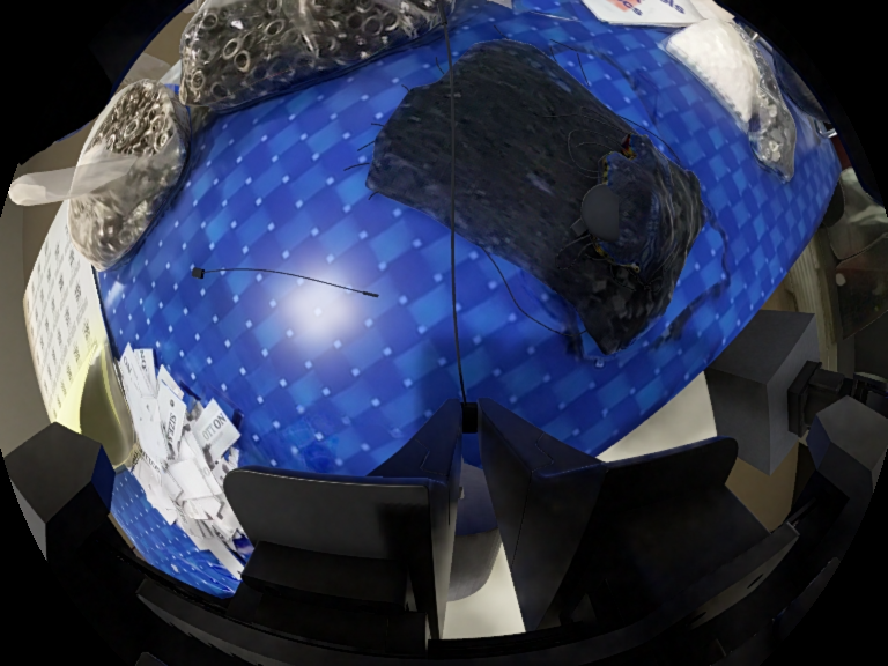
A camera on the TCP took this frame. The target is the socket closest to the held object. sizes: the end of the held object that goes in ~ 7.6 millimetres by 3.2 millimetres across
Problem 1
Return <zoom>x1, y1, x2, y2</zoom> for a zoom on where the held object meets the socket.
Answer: <zoom>360, 350, 580, 570</zoom>
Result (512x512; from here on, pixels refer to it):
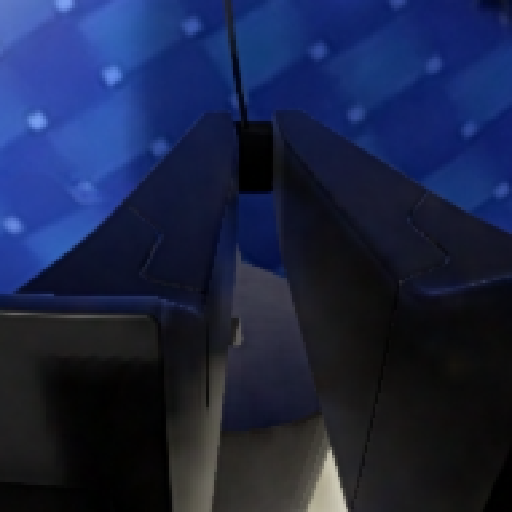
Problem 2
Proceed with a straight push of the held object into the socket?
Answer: Not yet. Swing the held object's back end 8 deg right and 14 deg to the far side, pivoting on its leading end. Roll it 4 deg counterclockwise, as seen from its back end. Shift the held object 3.2 mm left. Then push it straight in.
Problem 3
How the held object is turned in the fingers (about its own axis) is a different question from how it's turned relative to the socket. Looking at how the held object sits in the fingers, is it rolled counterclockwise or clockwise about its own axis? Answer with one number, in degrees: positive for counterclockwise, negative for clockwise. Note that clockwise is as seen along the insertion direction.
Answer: -5
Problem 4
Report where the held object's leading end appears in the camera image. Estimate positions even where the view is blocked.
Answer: [251, 188]
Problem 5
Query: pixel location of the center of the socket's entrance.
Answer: [202, 327]
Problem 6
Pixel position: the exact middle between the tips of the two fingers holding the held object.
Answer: [244, 144]
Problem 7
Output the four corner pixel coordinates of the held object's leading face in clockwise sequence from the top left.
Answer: [228, 181], [274, 182], [274, 195], [227, 194]
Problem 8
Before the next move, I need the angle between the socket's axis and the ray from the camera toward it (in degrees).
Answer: 56 deg
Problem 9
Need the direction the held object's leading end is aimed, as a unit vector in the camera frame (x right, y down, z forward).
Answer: [0.02, 0.95, 0.32]
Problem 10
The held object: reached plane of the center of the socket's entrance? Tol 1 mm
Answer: no
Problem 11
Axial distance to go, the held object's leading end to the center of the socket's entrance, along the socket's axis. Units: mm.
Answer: 26.2 mm
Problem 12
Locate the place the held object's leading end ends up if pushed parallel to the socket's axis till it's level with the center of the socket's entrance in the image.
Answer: [222, 329]
